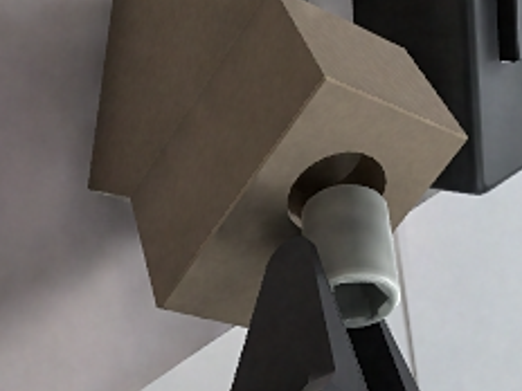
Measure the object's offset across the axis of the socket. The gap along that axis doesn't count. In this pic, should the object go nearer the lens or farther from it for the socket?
Nearer
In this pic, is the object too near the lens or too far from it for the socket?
Too far
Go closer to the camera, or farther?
Closer.
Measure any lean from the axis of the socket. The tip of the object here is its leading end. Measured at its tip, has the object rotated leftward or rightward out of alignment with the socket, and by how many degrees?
Rightward, 16°
